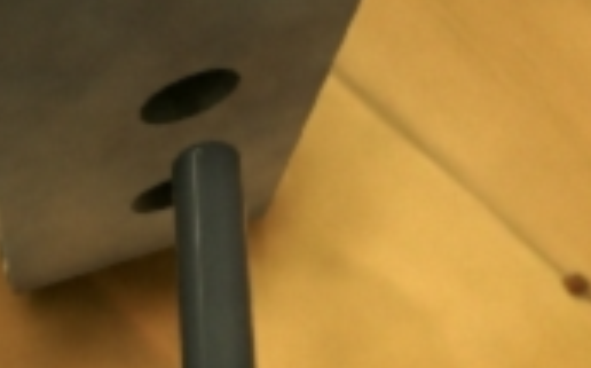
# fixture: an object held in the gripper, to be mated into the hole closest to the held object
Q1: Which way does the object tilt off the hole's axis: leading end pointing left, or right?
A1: Right
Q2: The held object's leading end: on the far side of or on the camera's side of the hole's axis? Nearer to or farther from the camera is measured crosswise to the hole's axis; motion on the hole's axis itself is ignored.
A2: Camera's side
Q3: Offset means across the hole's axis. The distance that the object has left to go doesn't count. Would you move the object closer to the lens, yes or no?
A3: No
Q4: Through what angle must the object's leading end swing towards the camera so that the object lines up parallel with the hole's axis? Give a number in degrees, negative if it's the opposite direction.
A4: 12
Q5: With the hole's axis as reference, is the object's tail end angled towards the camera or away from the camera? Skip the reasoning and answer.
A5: Towards
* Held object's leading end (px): (206, 154)
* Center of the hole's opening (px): (189, 97)
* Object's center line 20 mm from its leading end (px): (214, 268)
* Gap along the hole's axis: 11 mm
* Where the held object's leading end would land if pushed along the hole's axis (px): (185, 89)
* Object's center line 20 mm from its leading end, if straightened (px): (245, 269)
